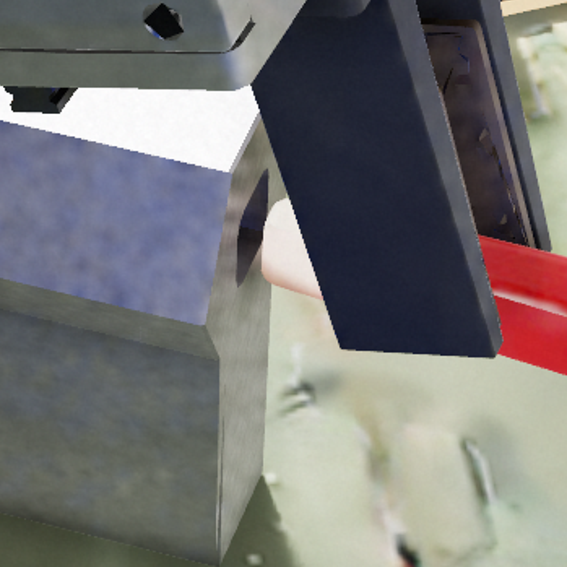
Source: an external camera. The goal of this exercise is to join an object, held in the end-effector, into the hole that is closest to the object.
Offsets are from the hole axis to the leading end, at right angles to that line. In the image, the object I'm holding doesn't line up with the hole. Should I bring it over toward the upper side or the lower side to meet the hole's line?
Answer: upper
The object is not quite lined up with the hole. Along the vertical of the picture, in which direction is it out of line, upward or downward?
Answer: Downward
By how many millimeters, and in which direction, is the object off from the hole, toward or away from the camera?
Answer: 8.9 mm away from the camera
